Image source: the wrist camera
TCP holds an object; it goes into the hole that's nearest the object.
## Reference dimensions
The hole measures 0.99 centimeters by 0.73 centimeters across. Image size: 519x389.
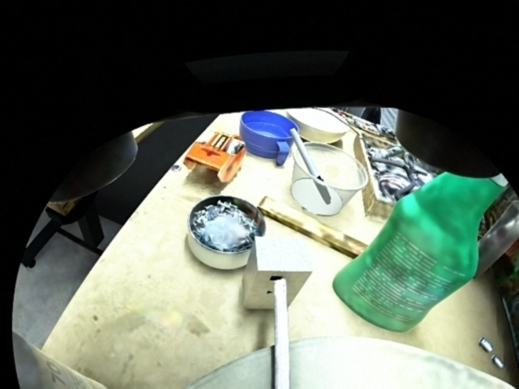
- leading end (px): [280, 281]
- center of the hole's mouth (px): [276, 278]
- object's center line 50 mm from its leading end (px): [281, 342]
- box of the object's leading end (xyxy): [273, 278, 287, 283]
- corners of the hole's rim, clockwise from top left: [271, 275], [283, 276], [280, 280], [269, 280]
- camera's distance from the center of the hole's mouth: 21.8 cm
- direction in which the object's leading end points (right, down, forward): [0.02, -0.67, 0.74]
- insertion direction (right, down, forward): [-0.08, -0.67, 0.74]
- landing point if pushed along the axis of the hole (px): [279, 273]
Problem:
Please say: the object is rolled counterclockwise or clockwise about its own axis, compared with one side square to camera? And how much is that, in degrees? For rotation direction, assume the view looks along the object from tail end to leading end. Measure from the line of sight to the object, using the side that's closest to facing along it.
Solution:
Hard to tell from this view: somewhere between 4° clockwise and 37° counterclockwise. A closer look or another angle would help.
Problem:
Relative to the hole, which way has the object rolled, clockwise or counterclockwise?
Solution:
counterclockwise
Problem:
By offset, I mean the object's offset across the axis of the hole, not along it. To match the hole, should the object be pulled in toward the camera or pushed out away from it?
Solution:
Pushed out
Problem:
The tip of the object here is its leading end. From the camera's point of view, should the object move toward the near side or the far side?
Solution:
Toward the far side.
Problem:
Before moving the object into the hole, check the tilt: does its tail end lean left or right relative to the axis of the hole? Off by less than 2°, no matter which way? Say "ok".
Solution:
left
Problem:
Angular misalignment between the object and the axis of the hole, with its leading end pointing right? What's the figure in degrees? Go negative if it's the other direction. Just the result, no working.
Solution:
6
